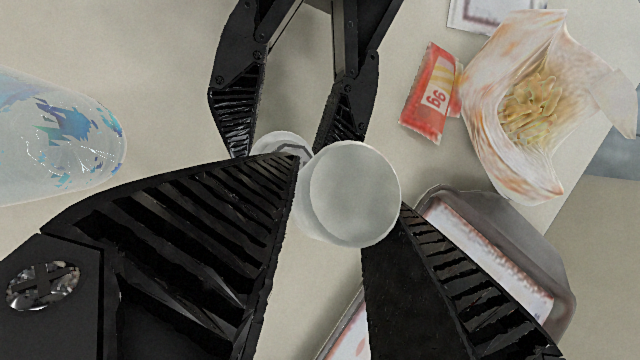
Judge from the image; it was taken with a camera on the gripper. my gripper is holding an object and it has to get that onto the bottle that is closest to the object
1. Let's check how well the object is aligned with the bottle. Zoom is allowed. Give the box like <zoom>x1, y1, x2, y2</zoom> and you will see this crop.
<zoom>230, 80, 410, 260</zoom>
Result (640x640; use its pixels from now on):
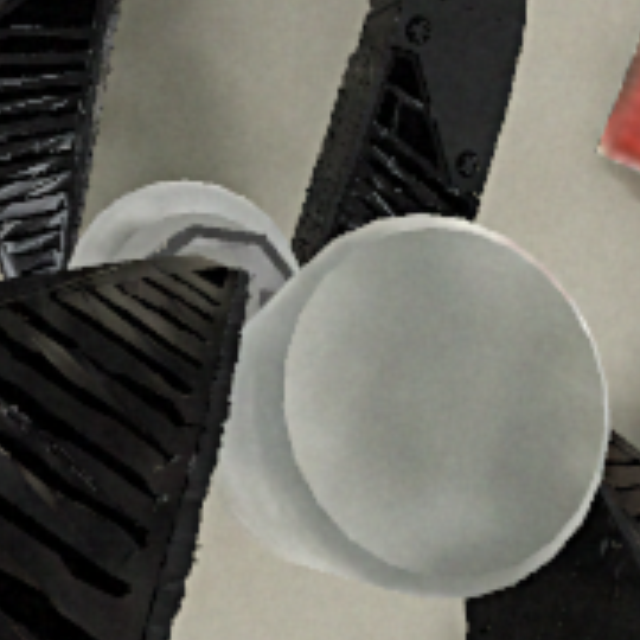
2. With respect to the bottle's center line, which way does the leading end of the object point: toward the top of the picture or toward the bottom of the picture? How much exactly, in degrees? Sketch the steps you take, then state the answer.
Leading end at (334, 429)
20 mm back along its center line: (416, 407)
If it were straight, that would be at (406, 480)
The difference has a component of 70.9 px toward the top of the picture
At about 13.01 px/mm, that's 70.9 / 13.01 = 5.4 mm
Its back end leans asin(5.4 / 20) = 16° that way, so its leading end points toward the bottom of the picture
Final answer: down, 16 degrees
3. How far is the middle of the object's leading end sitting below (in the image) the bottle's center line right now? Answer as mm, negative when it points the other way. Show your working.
Leading end at (334, 429), bottle at (219, 315)
Gap along the axis ≈ 17.9 mm
Pushed straight on, it lands at (294, 400)
Its miss has a component of 87.0 px toward the bottom of the picture
Scale that way ≈ 8.38 px/mm
Offset = 87.0 / 8.38 = 10.4 mm
Final answer: 10.4
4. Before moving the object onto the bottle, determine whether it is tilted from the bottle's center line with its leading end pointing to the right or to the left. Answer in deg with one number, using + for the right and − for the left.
-3
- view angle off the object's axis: 19 degrees
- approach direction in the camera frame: [-0.25, -0.11, 0.96]
